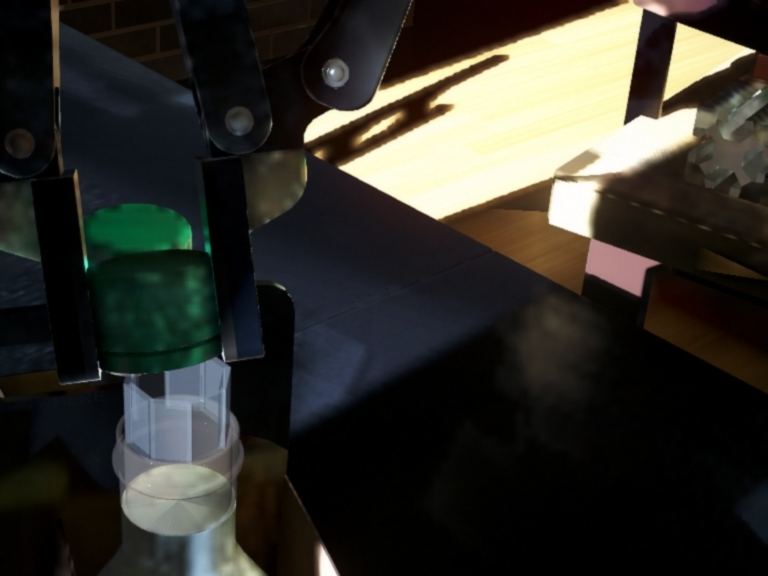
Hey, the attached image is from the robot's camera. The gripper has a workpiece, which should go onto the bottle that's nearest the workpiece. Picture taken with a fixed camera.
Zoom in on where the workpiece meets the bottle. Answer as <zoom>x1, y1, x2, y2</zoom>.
<zoom>20, 220, 270, 470</zoom>
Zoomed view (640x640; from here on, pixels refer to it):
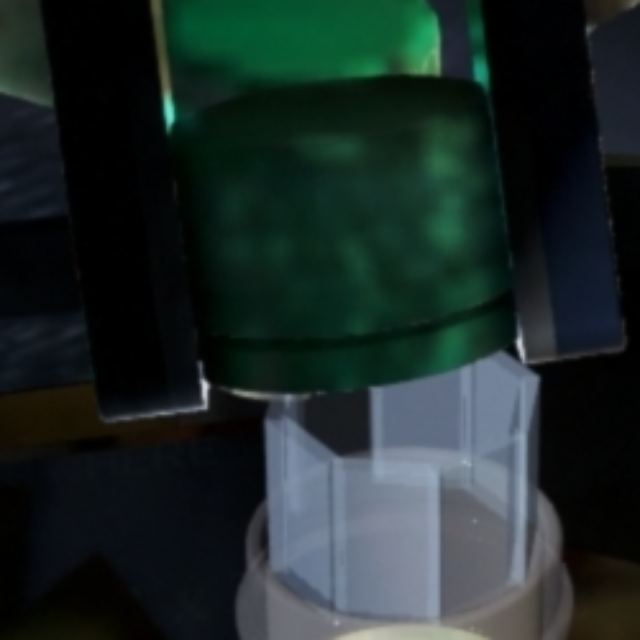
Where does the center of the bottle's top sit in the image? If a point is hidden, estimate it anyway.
[401, 397]
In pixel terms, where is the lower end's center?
[360, 341]
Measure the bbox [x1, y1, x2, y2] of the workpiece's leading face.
[188, 292, 530, 395]
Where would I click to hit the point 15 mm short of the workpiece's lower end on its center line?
[334, 144]
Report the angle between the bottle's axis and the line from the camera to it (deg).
56°
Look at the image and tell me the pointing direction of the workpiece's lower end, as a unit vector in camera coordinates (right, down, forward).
[0.08, 0.97, 0.24]
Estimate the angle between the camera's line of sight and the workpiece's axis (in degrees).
74°
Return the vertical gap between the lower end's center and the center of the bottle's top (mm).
5.6 mm
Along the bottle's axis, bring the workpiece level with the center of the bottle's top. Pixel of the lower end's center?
[361, 405]
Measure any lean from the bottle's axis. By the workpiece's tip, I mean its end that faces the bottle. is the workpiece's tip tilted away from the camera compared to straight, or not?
no
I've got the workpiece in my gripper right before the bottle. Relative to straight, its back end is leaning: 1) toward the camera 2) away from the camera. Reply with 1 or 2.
2
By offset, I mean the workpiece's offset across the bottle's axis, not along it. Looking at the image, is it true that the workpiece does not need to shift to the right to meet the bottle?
No
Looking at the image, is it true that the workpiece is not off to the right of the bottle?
Yes
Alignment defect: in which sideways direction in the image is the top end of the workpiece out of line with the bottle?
Left
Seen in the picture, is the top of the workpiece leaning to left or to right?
left
